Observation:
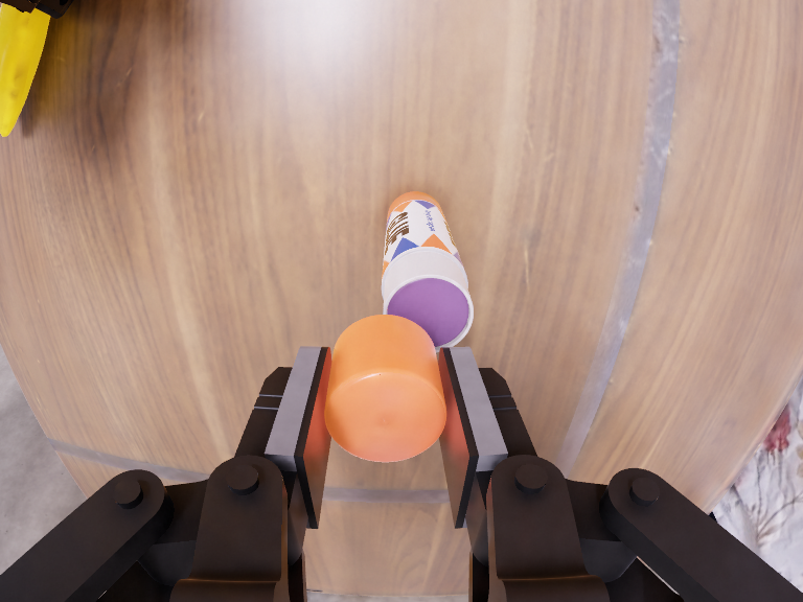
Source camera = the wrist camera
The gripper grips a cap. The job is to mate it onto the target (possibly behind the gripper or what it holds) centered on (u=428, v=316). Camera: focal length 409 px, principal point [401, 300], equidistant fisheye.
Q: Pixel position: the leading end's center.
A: [384, 360]

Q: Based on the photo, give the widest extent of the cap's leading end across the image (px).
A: 103 px

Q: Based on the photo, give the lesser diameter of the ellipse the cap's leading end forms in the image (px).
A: 87 px

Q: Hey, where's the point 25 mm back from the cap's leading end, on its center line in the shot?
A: [385, 423]

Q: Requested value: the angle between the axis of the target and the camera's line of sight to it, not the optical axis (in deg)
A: 30°

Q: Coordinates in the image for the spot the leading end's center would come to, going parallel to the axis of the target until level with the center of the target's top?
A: [385, 342]

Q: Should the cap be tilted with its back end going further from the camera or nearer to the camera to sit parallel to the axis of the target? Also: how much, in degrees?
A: Further, 4°

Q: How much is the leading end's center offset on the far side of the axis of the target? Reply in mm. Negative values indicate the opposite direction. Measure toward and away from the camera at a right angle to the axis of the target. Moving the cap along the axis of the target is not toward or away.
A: +7.7

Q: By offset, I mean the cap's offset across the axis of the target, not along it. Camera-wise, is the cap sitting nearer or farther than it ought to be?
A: farther

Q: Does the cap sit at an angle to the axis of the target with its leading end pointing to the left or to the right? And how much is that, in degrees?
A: Left, 2°

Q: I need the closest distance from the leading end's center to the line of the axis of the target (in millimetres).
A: 14.4 mm
